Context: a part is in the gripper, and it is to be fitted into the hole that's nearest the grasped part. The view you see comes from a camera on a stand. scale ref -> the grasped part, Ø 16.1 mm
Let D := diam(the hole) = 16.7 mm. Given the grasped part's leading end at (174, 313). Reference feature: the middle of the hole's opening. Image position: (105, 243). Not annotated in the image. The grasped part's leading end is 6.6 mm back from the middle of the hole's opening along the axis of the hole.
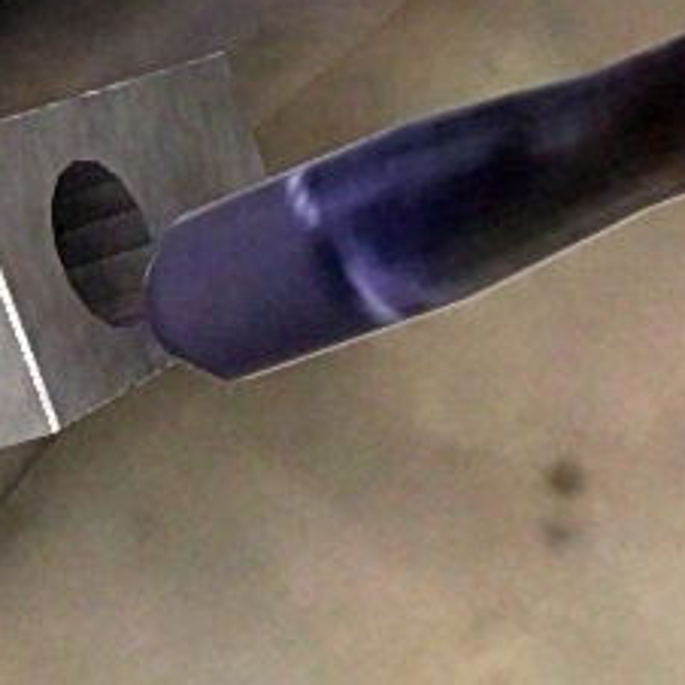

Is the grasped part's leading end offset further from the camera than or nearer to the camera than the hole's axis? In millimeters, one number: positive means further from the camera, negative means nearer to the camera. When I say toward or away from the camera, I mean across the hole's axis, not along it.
-2.6
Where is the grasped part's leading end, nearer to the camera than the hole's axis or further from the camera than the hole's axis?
Nearer
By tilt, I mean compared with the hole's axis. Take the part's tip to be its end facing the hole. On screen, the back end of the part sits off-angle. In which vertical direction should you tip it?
Down
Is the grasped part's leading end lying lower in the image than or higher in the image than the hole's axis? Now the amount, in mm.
8.1 mm lower
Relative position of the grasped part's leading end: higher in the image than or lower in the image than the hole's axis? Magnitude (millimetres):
8.1 mm lower
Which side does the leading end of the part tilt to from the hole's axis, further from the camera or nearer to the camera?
Further
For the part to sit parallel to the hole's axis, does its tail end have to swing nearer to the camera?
No
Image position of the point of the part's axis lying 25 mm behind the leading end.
(403, 225)
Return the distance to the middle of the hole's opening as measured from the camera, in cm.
18.8 cm
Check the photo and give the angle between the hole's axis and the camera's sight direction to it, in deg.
57
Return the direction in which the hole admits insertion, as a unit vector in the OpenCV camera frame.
[-0.84, 0.23, 0.49]
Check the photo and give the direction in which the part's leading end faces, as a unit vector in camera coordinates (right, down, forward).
[-0.80, 0.27, 0.53]
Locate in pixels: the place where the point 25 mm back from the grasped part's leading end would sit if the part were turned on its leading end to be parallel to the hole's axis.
(413, 240)
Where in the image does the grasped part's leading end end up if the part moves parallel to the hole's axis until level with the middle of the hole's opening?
(117, 330)
